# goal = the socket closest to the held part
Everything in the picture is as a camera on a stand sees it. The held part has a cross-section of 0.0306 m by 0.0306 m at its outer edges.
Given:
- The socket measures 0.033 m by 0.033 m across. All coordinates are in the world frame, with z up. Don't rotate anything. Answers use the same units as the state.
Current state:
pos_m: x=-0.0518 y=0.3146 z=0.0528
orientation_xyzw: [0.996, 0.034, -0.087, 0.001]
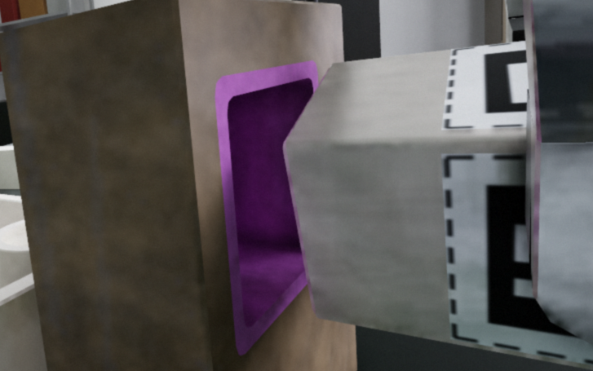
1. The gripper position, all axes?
x=-0.0518 y=0.3146 z=0.0528
